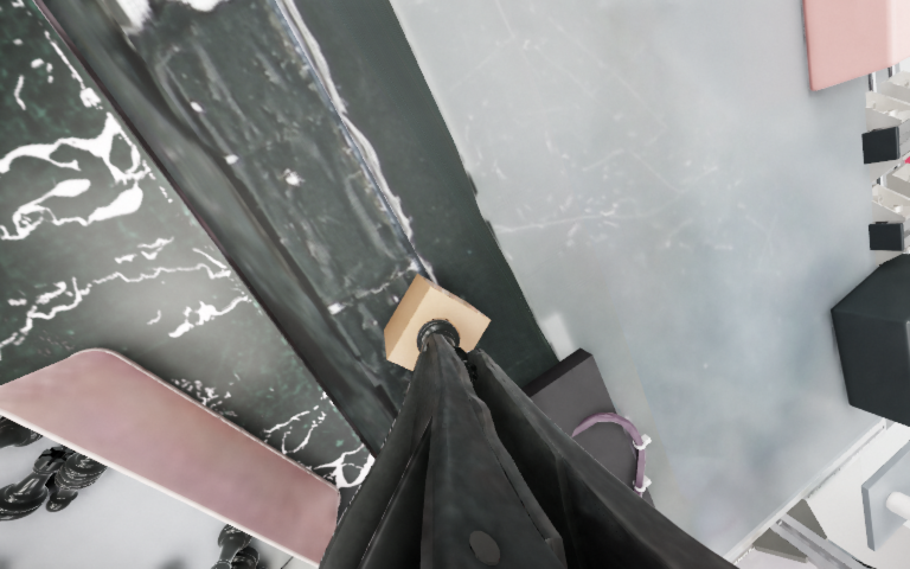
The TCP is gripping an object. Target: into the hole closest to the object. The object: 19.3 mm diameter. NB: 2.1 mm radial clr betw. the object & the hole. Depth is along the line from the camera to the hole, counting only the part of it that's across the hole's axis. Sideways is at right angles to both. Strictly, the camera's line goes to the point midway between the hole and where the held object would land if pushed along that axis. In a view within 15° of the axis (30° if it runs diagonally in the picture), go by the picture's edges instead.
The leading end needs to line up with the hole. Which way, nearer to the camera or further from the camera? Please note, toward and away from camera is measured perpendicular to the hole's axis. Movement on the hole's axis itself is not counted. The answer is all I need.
further
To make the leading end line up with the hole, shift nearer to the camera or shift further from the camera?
further
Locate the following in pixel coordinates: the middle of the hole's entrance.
(438, 339)
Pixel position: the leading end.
(437, 339)
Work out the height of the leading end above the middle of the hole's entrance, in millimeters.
17.7
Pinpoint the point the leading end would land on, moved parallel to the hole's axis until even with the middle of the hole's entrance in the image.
(430, 327)
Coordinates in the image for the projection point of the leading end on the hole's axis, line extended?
(446, 352)
